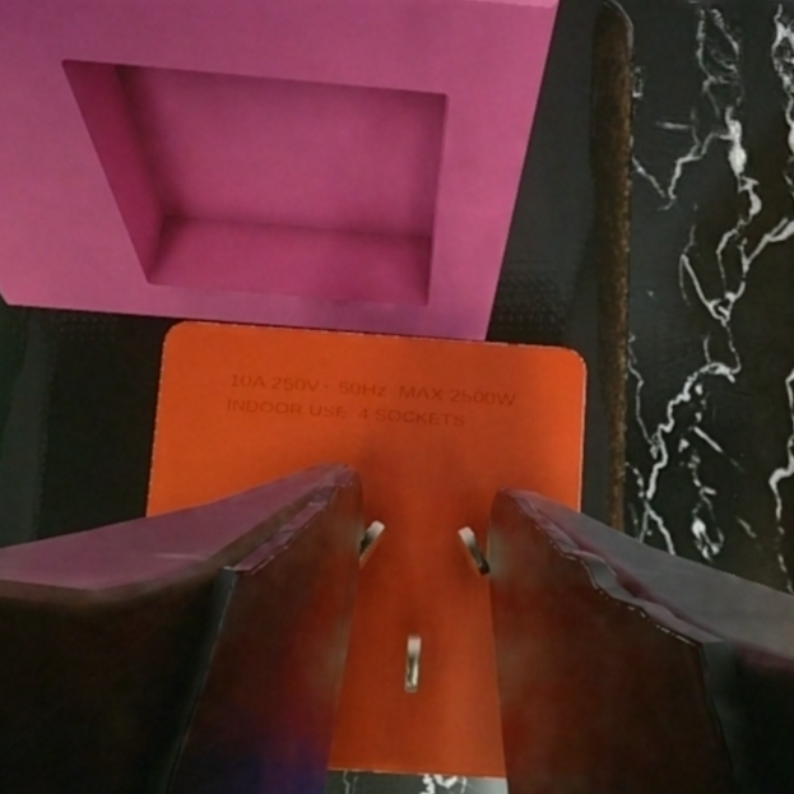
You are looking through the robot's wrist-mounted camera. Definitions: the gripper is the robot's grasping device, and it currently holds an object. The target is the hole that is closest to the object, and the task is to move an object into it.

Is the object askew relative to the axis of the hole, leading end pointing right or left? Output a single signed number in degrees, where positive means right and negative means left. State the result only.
-2
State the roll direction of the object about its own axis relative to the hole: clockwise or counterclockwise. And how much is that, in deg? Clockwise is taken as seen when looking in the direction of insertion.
counterclockwise, 1°
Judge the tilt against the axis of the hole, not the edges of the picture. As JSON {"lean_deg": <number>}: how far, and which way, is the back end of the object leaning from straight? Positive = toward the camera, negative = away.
{"lean_deg": -17}
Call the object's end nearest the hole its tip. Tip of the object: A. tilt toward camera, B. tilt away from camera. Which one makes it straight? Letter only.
B
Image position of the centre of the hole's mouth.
(275, 203)
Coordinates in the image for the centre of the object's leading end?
(383, 379)
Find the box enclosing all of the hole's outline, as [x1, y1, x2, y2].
[59, 58, 450, 306]
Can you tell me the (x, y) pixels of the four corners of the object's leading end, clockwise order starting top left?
(169, 317), (583, 347), (528, 421), (245, 401)
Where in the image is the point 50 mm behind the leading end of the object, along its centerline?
(363, 670)
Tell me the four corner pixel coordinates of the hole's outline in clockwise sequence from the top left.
(59, 58), (450, 93), (428, 306), (148, 284)
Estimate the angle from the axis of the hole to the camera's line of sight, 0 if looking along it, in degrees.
50°
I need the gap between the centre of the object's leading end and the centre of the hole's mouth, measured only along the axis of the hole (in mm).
36 mm
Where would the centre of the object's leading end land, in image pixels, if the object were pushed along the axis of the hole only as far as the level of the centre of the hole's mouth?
(396, 215)
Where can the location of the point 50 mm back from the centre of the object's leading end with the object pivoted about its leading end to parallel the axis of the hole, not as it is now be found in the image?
(360, 666)
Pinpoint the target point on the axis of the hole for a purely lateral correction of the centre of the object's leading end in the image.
(251, 367)
